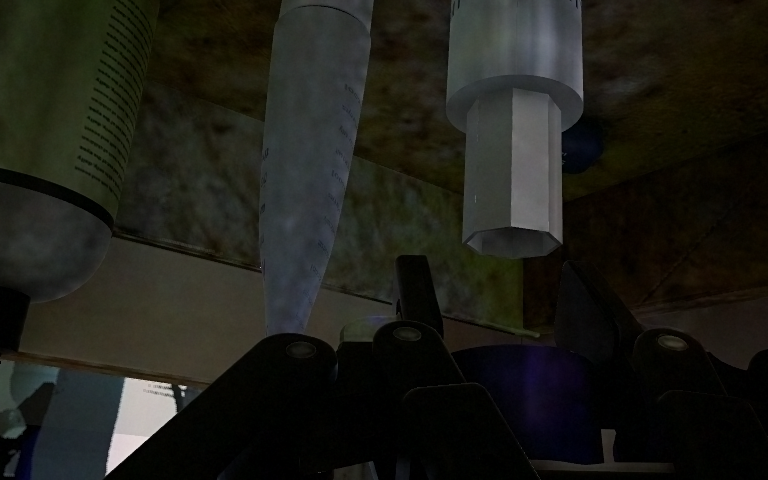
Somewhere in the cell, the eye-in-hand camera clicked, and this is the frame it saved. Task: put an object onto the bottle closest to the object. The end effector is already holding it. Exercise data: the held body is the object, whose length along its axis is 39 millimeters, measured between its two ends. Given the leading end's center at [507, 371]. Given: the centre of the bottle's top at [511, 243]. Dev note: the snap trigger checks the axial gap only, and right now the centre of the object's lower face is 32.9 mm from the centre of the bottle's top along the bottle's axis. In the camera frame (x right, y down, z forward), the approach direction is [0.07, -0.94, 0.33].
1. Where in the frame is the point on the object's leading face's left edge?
[424, 374]
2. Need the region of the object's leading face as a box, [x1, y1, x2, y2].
[423, 343, 593, 395]
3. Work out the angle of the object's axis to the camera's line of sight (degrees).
72 deg
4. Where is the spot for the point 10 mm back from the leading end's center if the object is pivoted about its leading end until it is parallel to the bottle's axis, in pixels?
[506, 420]
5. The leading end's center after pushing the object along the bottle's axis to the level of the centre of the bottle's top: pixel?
[509, 225]
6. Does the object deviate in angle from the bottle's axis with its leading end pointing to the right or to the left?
Left
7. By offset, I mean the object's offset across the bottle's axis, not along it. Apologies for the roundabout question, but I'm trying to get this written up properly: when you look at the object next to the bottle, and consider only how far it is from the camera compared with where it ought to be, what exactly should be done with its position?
Move it farther from the camera
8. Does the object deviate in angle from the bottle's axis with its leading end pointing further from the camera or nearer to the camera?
Further
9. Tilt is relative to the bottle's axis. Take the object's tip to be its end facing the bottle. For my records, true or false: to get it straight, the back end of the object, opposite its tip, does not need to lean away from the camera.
False
